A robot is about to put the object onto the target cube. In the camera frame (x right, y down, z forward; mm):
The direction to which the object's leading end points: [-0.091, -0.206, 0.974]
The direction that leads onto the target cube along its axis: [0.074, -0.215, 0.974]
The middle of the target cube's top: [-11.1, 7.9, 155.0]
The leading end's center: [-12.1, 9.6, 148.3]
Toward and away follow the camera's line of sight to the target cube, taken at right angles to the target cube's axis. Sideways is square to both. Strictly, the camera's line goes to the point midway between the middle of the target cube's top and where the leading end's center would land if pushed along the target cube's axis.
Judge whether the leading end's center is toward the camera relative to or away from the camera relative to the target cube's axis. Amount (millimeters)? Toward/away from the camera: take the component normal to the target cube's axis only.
away, 0.4 mm
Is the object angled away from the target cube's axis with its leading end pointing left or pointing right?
left
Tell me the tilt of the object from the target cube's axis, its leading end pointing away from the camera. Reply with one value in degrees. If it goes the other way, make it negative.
5
